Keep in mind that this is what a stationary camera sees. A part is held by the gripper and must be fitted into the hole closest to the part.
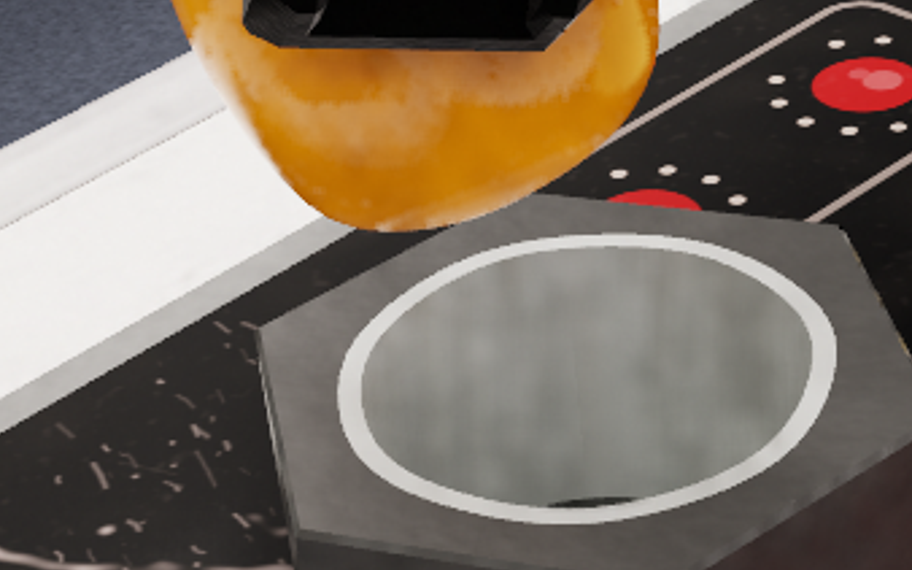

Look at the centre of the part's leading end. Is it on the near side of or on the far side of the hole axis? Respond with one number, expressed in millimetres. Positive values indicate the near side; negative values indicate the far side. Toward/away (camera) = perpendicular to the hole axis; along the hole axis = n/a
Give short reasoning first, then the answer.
Lower end at [487, 137], hole at [583, 368]
Gap along the axis ≈ 18.3 mm
Pushed straight in, it lands at [507, 314]
Its miss has a component of 61.4 px to the far side
Scale that way ≈ 6.38 px/mm
Offset = 61.4 / 6.38 = 9.6 mm
So: -9.6

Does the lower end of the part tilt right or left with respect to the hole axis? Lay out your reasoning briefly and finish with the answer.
Lower end at [487, 137]
10 mm back along its center line: [444, 40]
If it were straight, that would be at [476, 33]
The difference has a component of 32.7 px left
At about 11.96 px/mm, that's 32.7 / 11.96 = 2.7 mm
Its top leans asin(2.7 / 10) = 16° that way, so its lower end points right
So: Right

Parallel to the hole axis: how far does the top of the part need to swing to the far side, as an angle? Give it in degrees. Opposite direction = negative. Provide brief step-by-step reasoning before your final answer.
If it were straight, the part would be seen about 60° from end-on
It's seen about 62° from end-on
Its top leans 62 - 60 = 2° to the far side, so its lower end points to the near side
So: -2
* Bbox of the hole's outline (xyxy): [360, 246, 812, 507]
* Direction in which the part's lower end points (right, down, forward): [0.39, 0.77, 0.51]
